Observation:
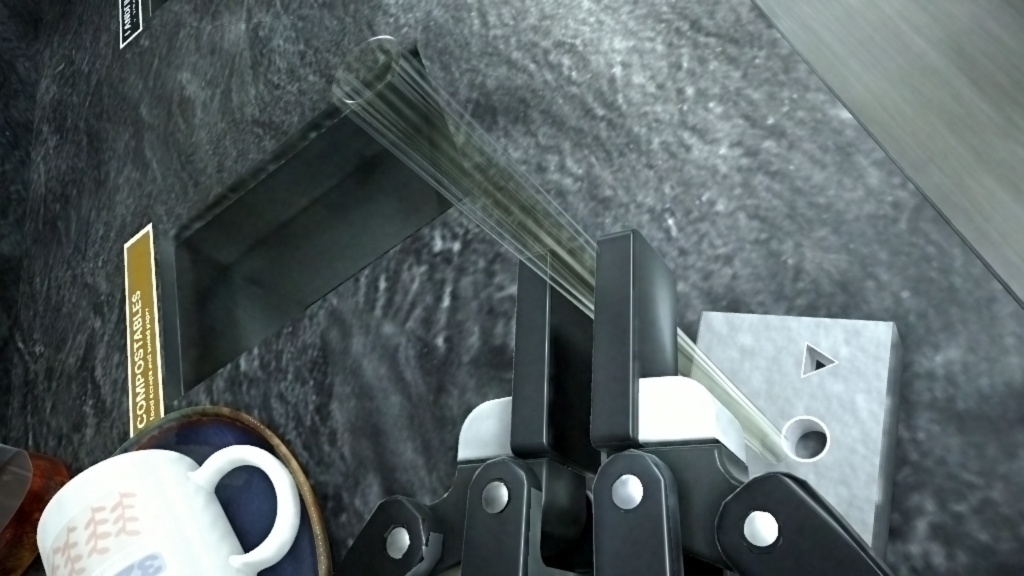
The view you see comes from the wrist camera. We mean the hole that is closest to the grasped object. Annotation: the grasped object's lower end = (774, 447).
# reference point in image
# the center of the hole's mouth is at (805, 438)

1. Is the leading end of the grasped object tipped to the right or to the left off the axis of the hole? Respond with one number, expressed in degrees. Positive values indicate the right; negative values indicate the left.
0
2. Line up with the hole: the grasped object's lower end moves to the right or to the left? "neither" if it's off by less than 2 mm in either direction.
right
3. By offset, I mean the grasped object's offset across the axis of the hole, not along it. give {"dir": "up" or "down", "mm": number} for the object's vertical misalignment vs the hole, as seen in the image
{"dir": "down", "mm": 4.1}
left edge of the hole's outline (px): (784, 441)
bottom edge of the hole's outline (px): (808, 459)
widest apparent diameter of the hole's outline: 43 px
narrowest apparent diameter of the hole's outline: 40 px
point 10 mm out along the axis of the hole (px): (798, 431)
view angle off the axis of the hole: 16°
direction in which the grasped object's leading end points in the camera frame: [0.50, 0.38, 0.78]
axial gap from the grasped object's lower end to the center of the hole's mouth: 9.7 mm
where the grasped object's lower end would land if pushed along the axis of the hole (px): (780, 453)
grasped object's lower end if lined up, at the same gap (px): (799, 431)
